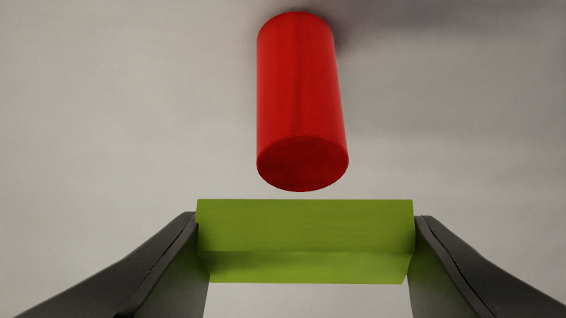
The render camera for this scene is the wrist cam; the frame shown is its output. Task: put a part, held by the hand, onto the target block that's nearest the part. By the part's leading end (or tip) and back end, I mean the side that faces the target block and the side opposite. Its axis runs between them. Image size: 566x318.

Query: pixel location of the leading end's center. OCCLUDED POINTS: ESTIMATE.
[304, 218]

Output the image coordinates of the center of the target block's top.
[302, 165]

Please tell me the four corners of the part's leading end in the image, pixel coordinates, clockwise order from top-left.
[196, 198], [412, 198], [399, 237], [213, 236]

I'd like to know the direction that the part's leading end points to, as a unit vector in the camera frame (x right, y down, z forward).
[0.02, -0.89, 0.46]

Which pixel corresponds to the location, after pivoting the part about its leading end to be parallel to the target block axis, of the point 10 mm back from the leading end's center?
[306, 253]

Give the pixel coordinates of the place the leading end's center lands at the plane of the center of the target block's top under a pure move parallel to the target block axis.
[301, 171]

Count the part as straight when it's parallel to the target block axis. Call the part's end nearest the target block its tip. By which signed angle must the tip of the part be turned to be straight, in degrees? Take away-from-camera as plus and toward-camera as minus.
+11.8°

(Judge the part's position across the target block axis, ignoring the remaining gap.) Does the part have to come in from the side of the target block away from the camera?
Yes

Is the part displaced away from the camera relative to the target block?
Yes

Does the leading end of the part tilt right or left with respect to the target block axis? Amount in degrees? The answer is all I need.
right, 3.6°
